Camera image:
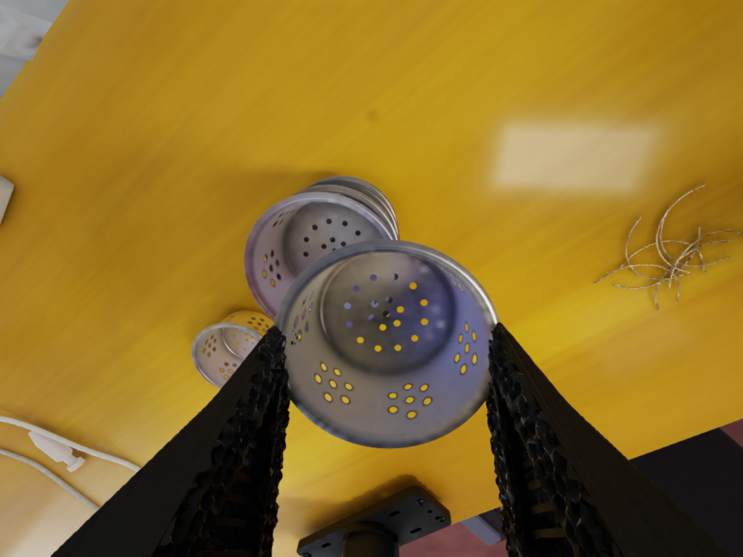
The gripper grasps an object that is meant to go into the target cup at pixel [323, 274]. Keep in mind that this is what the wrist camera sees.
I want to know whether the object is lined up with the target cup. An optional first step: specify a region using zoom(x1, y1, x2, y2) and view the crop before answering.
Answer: zoom(190, 80, 600, 490)
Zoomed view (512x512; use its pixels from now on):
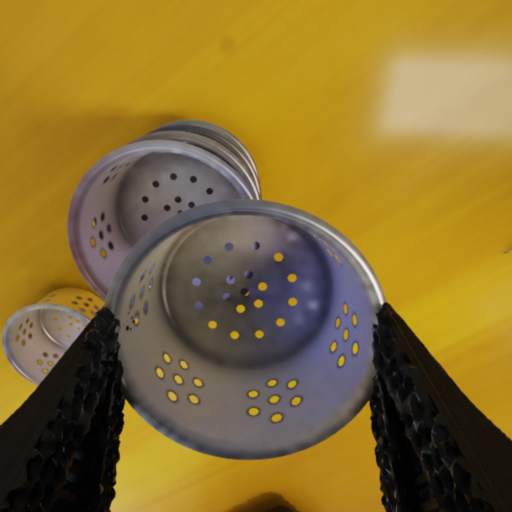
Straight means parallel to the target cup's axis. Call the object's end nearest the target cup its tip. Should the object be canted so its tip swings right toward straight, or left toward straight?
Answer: Left
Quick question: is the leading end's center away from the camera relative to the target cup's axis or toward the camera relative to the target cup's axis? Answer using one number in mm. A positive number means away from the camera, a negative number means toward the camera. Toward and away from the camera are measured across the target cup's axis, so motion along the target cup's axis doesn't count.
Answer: +4.7
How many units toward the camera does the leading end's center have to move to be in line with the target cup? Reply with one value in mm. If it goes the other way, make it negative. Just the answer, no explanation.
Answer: +4.7
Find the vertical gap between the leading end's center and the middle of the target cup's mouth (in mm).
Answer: 13.6
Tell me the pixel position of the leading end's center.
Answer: (244, 291)
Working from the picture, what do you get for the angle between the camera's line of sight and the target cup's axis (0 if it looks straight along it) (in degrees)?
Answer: 26
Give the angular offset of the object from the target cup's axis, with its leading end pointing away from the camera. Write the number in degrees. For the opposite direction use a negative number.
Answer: +8
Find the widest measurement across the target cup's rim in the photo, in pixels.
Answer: 185
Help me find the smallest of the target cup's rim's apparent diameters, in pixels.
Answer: 165
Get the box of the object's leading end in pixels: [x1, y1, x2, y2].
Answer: [160, 207, 331, 366]
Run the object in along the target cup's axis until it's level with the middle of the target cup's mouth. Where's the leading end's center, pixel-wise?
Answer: (244, 273)
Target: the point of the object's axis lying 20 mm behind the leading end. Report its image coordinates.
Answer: (244, 316)
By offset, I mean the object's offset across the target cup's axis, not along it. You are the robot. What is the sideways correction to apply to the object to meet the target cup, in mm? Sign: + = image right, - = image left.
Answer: -31.4 mm
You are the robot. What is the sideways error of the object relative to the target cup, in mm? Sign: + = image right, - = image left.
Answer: +31.4 mm
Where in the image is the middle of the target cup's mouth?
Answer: (166, 242)
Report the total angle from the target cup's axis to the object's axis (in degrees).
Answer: 8
